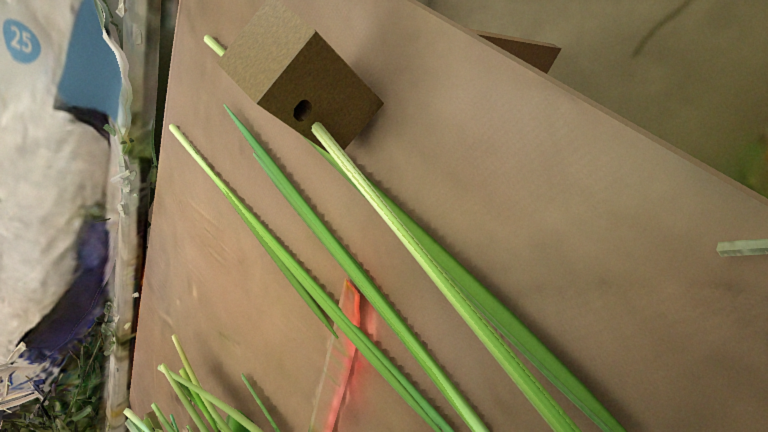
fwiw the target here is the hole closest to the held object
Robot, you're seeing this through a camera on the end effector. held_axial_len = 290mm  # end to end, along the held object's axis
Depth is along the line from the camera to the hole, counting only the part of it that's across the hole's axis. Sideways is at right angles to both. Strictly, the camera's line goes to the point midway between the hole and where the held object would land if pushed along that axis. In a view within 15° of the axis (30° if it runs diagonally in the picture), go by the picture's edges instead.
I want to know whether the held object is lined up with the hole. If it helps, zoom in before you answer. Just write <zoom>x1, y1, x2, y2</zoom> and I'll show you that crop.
<zoom>260, 80, 380, 200</zoom>
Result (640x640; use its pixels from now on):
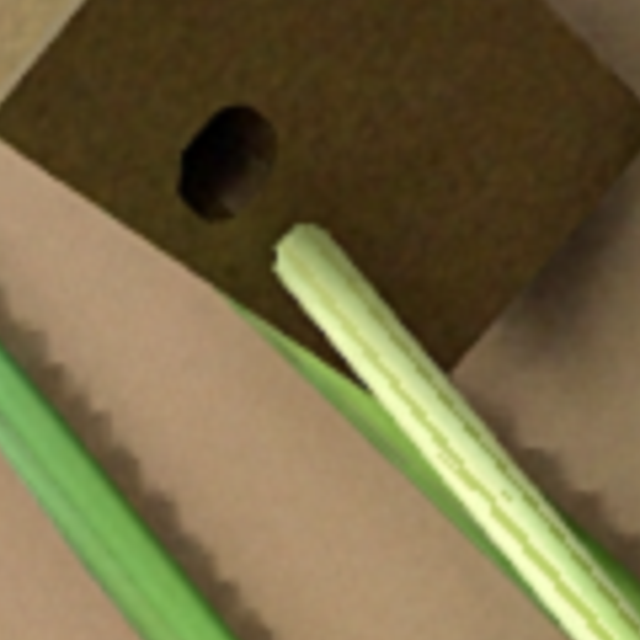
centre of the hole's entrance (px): (228, 164)
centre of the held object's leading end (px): (297, 248)
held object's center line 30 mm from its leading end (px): (494, 488)
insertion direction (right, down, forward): [-0.62, -0.62, 0.48]
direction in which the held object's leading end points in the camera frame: [-0.49, -0.60, 0.63]
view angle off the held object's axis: 38 deg
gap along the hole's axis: 1.0 mm
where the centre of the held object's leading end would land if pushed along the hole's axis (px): (289, 240)
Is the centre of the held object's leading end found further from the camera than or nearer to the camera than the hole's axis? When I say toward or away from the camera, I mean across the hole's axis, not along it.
further
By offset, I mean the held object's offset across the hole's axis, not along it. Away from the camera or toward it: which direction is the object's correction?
Toward the camera.
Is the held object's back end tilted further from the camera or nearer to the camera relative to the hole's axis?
nearer
